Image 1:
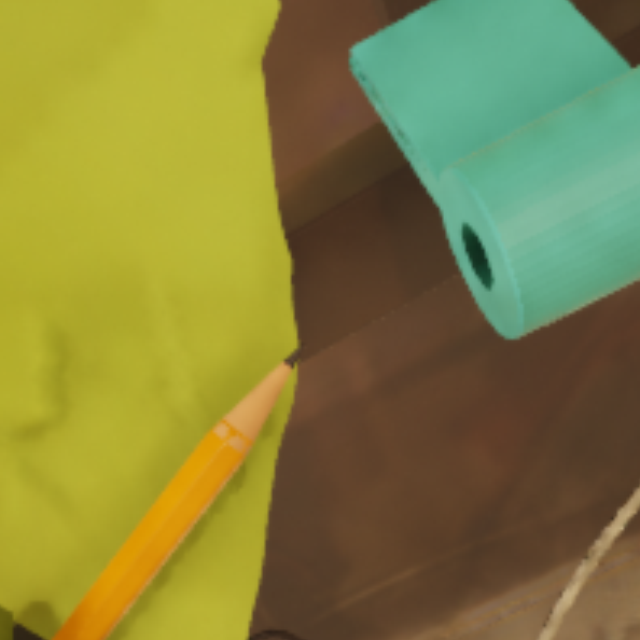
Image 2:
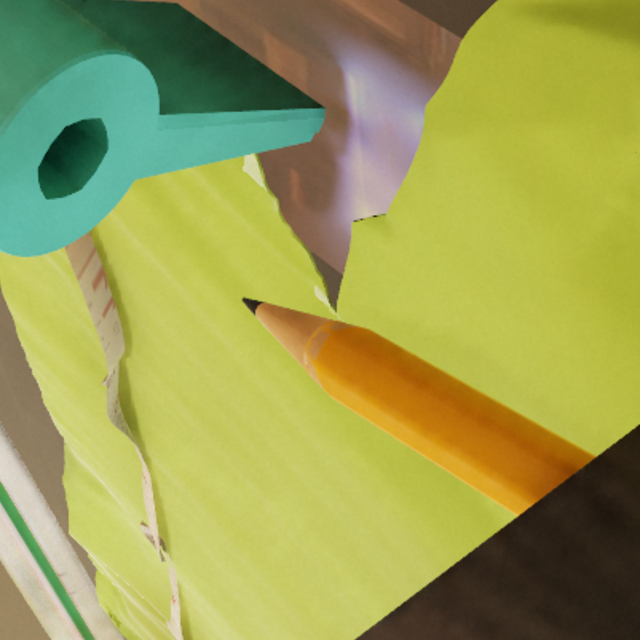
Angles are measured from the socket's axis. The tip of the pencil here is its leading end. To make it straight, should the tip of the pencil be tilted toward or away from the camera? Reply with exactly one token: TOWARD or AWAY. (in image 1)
AWAY
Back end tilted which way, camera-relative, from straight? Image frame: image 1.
Away from the camera.
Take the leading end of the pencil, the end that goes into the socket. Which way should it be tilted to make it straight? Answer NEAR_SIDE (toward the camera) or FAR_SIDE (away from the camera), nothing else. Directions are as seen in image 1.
FAR_SIDE
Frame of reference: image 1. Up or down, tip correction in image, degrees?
Down 27°
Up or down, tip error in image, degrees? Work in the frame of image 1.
Up 27°
